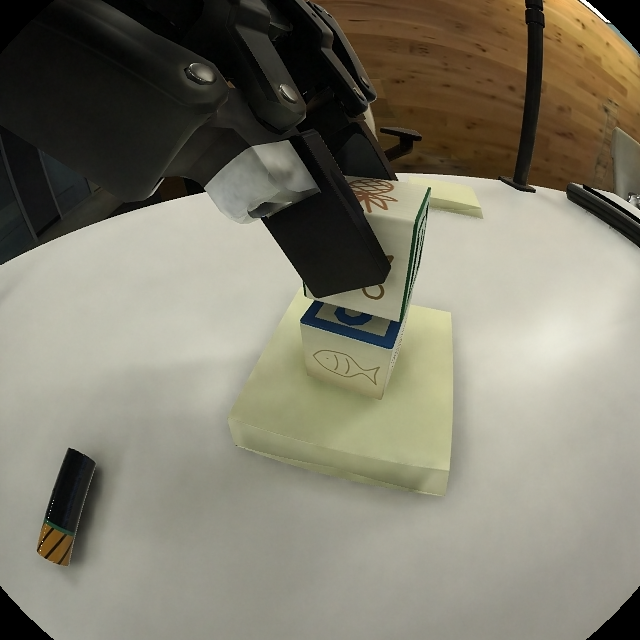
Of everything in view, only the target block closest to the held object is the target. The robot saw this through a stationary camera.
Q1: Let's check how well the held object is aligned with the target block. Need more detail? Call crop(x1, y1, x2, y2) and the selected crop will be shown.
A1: crop(210, 110, 470, 370)
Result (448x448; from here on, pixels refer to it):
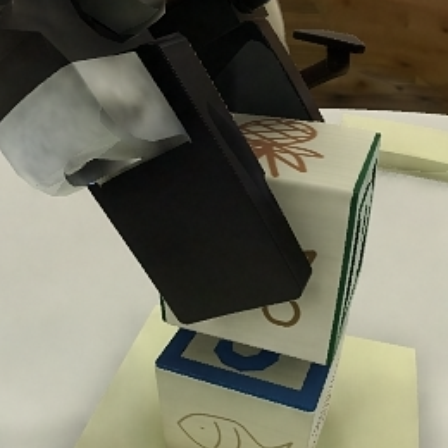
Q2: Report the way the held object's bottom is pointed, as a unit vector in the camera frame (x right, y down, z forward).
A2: [0.06, 0.72, 0.69]
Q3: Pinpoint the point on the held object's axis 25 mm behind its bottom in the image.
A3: [275, 167]
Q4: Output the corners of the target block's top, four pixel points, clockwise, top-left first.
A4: [216, 276], [350, 308], [316, 411], [152, 363]
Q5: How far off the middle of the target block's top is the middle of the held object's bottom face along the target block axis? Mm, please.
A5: 6.4 mm
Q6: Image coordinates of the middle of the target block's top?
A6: [259, 333]
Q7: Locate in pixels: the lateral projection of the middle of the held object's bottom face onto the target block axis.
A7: [260, 306]
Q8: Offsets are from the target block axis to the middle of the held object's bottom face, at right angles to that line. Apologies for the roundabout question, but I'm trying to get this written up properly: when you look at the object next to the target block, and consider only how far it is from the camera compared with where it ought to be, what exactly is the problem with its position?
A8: It's too far from the camera
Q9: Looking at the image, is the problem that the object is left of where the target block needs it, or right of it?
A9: It's right of it.
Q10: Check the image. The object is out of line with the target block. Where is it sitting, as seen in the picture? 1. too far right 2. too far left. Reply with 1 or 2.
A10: 1
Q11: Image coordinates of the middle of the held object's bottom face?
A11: [270, 295]
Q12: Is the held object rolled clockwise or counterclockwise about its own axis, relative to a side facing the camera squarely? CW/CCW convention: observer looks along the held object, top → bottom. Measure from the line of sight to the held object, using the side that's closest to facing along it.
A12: Clockwise
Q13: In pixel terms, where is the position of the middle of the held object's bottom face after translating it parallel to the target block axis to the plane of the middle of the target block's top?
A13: [268, 322]
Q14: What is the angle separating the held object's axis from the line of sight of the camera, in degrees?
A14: 54 degrees
